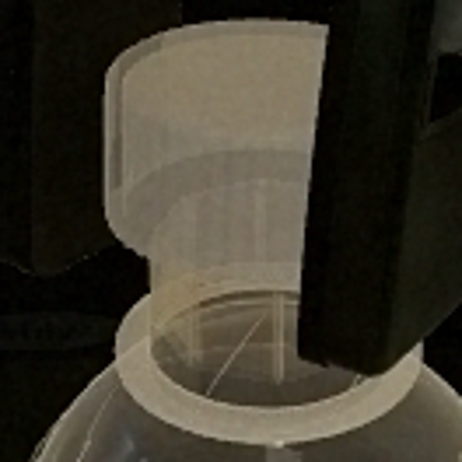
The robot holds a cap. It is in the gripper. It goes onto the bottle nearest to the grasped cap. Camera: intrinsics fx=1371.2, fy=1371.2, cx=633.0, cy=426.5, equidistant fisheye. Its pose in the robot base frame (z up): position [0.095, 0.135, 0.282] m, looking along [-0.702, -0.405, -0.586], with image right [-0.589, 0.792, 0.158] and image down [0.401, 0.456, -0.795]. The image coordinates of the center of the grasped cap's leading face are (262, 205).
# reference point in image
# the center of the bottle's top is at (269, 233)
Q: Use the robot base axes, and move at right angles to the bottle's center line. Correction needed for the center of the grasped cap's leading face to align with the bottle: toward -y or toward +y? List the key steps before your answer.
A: Move to the right ≈ 0.7 mm, along [-0.76, 0.65, 0.00]
Move further from the camera ≈ 6.6 mm, along [-0.65, -0.76, 0.00]
y: 0.7 × 0.65 + 6.6 × -0.76 = -4.6 mm
Final answer: -y
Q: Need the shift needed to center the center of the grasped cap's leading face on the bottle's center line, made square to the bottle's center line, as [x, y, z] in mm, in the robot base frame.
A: [-4.9, -4.5, 0.0]
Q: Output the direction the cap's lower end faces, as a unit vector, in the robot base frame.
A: [0.03, 0.02, -1.00]
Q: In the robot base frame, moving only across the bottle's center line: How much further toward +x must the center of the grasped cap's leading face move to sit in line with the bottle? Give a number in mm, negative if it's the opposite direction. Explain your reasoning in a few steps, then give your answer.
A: Move to the right ≈ 0.7 mm, along [-0.76, 0.65, 0.00]
Move further from the camera ≈ 6.6 mm, along [-0.65, -0.76, 0.00]
x: 0.7 × -0.76 + 6.6 × -0.65 = -4.8 mm
Final answer: -4.8
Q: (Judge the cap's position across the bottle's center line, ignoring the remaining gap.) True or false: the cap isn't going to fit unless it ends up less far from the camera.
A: False
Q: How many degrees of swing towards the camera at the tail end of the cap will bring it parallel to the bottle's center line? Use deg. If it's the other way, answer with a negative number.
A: 2
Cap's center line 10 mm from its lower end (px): (266, 104)
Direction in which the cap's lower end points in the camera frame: [-0.16, 0.81, 0.56]
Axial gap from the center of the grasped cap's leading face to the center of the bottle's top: 6.6 mm
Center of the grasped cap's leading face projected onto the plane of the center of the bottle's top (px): (261, 267)
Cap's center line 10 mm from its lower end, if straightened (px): (265, 105)
